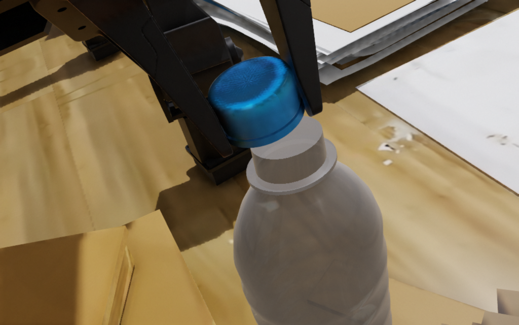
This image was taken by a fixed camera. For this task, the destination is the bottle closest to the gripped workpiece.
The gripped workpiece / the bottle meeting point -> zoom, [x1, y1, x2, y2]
[180, 0, 360, 180]
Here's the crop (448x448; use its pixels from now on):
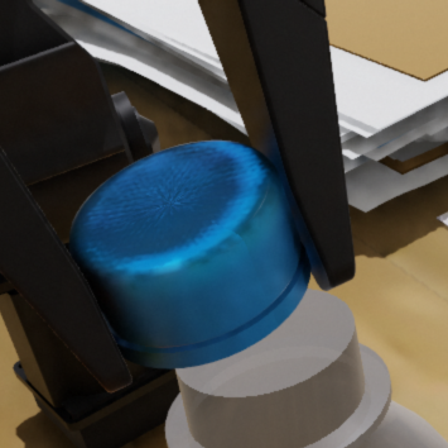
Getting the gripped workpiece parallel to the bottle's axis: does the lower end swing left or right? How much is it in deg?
left, 4 degrees
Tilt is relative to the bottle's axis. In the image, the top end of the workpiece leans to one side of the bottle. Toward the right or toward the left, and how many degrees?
Toward the left, 4°
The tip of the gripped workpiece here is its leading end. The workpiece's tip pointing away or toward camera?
away
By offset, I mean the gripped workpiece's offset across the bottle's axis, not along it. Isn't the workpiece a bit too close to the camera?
No
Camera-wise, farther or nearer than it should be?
Farther
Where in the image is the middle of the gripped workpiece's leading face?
(204, 291)
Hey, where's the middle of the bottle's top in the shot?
(263, 339)
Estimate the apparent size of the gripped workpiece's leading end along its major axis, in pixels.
220 px
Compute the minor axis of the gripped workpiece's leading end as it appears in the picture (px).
129 px
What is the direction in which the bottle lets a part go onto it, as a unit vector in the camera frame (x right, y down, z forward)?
[0.26, 0.78, 0.57]
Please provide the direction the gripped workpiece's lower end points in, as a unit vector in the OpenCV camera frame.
[0.31, 0.69, 0.65]
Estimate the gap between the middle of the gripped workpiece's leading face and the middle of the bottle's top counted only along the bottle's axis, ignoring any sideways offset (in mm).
4.1 mm
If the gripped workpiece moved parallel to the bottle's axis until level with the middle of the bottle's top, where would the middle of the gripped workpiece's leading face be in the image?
(211, 315)
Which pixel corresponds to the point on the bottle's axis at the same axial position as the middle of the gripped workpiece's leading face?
(256, 315)
